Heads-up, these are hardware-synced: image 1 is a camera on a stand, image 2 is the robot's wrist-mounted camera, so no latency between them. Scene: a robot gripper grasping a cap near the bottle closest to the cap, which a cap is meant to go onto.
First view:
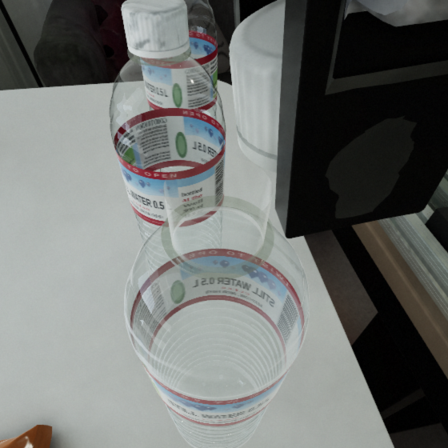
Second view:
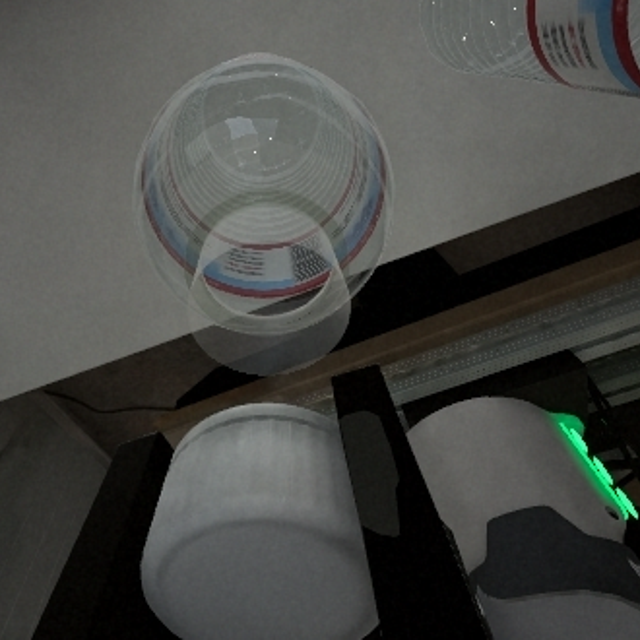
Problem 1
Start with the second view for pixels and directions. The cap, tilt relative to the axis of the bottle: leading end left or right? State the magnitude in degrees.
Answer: right, 3 degrees
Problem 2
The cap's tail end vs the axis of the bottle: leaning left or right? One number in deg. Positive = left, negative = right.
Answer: 3
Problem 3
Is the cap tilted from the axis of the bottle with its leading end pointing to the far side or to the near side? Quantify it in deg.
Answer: far side, 10 degrees
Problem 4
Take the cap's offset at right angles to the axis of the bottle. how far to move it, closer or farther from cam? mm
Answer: closer, 18 mm
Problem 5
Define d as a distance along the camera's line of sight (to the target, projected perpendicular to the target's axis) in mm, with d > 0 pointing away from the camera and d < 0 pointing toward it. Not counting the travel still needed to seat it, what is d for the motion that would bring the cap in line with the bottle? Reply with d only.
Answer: -18
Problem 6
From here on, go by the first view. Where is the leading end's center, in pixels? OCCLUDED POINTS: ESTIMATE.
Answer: (318, 124)
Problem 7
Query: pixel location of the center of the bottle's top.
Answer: (217, 231)
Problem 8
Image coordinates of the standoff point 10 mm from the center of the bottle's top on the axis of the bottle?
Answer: (218, 199)
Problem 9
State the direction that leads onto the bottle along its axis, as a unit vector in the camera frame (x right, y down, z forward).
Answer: [0.00, 0.54, 0.84]
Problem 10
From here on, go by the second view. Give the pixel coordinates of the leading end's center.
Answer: (270, 485)
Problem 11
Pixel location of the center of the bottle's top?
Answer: (267, 272)
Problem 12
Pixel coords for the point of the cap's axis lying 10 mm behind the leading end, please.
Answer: (268, 556)
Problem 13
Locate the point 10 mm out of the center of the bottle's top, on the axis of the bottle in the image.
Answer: (269, 302)
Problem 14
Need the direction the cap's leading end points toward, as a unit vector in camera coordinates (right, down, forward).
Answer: [0.02, -0.38, 0.93]
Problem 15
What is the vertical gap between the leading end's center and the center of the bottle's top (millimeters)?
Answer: 29 mm
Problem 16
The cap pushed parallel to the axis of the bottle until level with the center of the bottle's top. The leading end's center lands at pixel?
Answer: (265, 349)
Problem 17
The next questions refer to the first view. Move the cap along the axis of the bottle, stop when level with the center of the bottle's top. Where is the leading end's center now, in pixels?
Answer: (286, 244)
